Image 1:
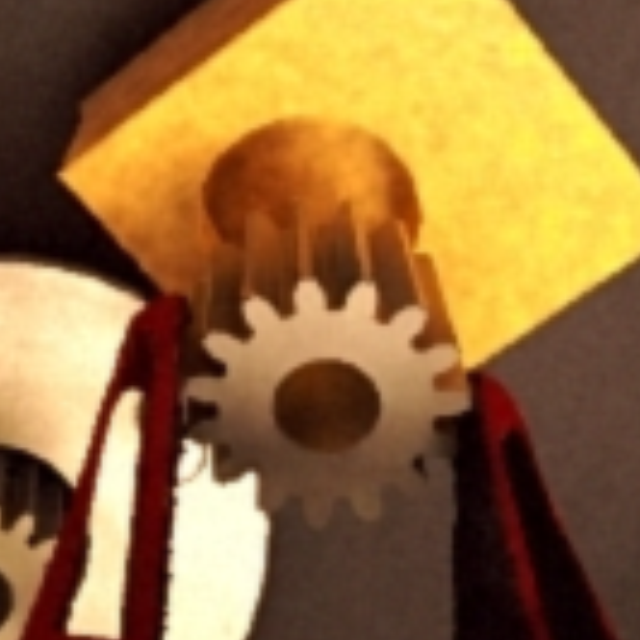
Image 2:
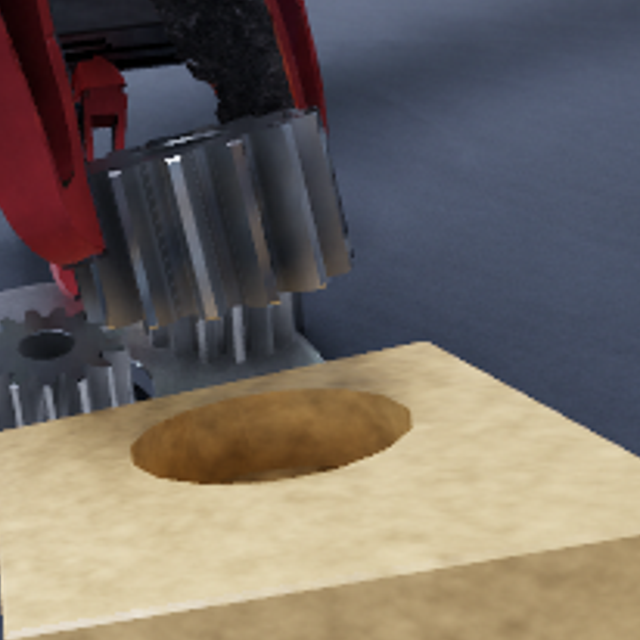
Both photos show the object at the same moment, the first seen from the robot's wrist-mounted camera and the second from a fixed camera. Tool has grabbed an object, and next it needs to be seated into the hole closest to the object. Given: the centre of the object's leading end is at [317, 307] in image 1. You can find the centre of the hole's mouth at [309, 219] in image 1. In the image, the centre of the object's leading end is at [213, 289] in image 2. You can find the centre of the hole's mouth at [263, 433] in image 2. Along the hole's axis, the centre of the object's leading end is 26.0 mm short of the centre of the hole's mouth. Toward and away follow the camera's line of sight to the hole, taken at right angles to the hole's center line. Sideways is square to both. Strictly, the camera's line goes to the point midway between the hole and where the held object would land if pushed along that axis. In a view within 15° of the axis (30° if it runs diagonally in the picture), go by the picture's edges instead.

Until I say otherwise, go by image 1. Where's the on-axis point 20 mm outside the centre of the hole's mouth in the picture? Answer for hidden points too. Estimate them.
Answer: [313, 274]

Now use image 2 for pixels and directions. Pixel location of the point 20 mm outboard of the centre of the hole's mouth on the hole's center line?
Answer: [237, 321]

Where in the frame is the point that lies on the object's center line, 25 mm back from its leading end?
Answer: [177, 145]

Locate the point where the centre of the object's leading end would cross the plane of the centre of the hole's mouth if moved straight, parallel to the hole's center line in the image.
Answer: [247, 433]

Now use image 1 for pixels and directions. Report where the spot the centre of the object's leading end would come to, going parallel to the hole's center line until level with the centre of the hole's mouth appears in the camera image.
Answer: [311, 231]

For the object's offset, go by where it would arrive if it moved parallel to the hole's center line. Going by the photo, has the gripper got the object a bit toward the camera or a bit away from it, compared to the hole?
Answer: A bit away from the camera, 3 mm.

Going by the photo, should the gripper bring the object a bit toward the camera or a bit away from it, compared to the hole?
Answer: A bit toward the camera, 3 mm.
